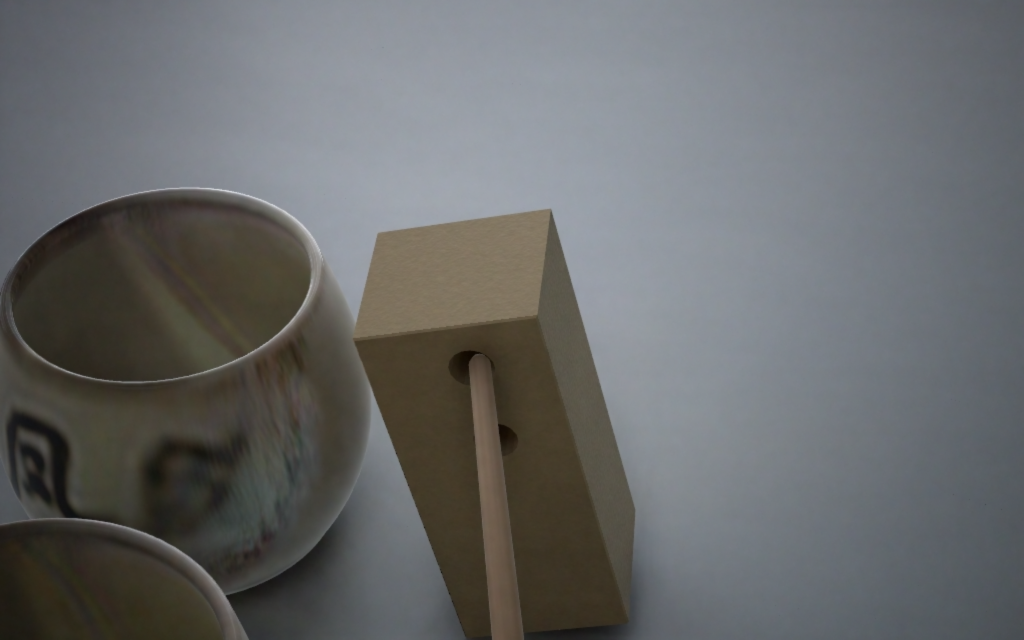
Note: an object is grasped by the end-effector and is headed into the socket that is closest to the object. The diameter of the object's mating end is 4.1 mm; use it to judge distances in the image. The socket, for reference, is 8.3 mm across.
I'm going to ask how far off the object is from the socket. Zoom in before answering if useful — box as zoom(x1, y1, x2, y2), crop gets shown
zoom(370, 310, 540, 480)
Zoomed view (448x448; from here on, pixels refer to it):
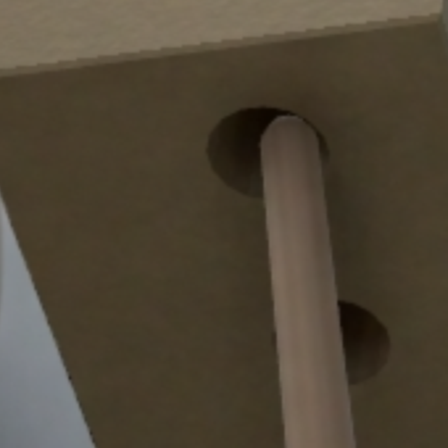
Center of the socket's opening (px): (268, 153)
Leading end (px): (287, 125)
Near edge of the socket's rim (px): (275, 107)
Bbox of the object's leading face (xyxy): [258, 105, 315, 145]
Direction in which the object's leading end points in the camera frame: [-0.08, -0.69, 0.72]
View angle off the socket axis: 42°
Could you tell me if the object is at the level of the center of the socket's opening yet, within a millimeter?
Yes
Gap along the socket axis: 0.04 cm
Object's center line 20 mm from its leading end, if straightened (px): (254, 330)
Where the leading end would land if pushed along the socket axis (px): (287, 121)
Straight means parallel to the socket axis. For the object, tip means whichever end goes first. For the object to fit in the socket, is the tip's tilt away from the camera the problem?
No
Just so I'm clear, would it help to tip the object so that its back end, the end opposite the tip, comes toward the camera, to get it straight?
Yes
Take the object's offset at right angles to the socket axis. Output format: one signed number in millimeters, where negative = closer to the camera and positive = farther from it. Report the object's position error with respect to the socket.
-3.1
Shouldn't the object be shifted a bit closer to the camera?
No
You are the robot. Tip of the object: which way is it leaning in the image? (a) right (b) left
b
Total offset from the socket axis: 0.33 cm
